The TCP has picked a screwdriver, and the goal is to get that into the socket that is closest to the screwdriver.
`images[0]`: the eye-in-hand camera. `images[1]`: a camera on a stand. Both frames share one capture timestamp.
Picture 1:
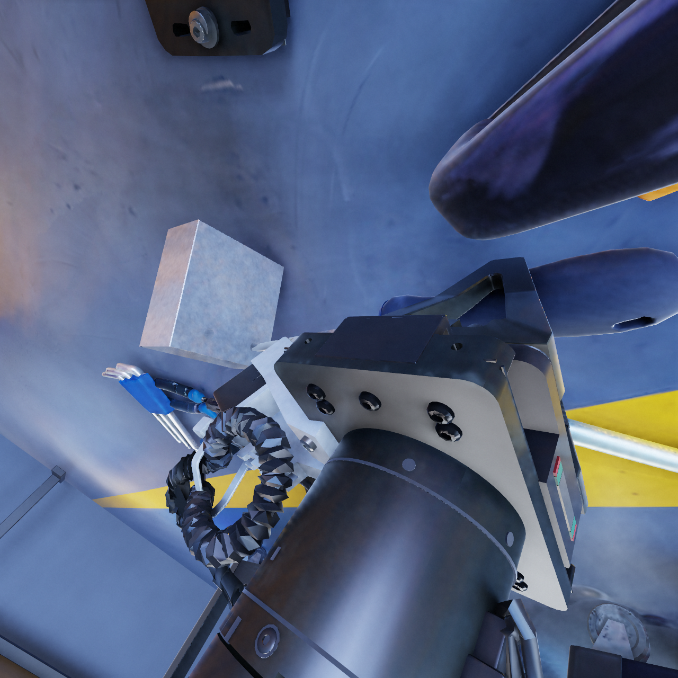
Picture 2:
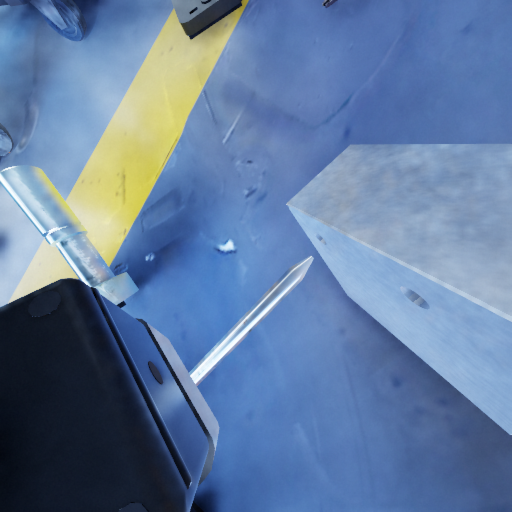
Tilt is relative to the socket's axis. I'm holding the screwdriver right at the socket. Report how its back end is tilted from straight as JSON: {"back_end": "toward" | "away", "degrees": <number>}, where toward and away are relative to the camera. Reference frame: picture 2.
{"back_end": "away", "degrees": 6.2}

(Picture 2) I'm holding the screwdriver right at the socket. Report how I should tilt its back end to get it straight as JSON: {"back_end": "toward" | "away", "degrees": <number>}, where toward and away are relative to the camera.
{"back_end": "toward", "degrees": 6.2}

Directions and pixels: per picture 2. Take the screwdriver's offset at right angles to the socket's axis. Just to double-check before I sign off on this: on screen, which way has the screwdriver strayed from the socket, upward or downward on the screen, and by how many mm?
Downward, 3.1 mm

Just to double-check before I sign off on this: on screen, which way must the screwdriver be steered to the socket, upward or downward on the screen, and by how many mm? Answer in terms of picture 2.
Upward, 3.1 mm

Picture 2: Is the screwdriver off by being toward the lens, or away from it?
Toward the lens, 7.4 mm.

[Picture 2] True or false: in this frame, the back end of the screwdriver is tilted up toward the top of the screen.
False
